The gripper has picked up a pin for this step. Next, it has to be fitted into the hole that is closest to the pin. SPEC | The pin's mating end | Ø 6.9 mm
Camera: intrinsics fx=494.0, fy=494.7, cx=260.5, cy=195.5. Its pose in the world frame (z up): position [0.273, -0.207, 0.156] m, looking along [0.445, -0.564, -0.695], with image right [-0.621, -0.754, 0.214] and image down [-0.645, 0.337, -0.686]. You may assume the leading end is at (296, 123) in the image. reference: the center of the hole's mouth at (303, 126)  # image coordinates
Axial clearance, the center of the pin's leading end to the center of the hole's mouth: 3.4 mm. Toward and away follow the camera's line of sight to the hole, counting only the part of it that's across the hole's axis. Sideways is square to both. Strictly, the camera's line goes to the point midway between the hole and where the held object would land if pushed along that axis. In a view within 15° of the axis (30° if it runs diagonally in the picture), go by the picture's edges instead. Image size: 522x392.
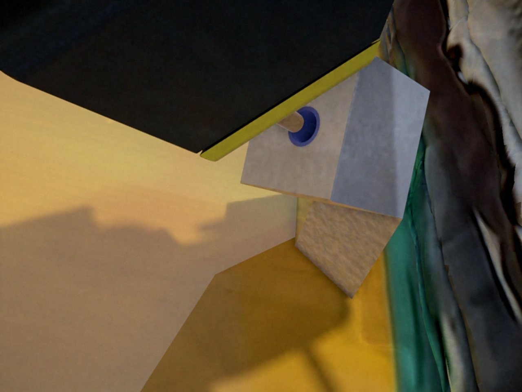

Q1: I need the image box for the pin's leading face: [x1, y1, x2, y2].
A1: [287, 114, 304, 133]
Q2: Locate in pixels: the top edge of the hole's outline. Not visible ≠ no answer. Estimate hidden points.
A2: (309, 110)
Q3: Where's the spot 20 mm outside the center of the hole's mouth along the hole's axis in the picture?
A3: (255, 107)
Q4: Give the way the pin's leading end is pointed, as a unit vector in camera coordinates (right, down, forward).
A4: [0.52, 0.17, 0.84]
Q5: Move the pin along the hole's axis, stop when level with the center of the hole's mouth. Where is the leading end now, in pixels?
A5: (303, 126)
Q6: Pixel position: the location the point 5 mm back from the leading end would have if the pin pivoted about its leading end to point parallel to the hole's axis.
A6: (284, 119)
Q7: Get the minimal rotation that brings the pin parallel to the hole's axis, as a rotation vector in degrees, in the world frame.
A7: [-9, 6, -7]
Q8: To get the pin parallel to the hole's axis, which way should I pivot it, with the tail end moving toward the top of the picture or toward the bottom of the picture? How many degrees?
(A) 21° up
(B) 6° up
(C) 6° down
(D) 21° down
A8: C
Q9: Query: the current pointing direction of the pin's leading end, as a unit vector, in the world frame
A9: [-0.06, -0.81, -0.59]
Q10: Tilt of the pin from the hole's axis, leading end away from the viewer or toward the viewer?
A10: away
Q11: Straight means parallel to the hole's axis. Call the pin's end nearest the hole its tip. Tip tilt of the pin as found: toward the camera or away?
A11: As found, the tip is tilted 12° away from the camera.
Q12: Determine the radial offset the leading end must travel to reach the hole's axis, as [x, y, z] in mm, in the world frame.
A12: [0.1, 0.0, 0.0]
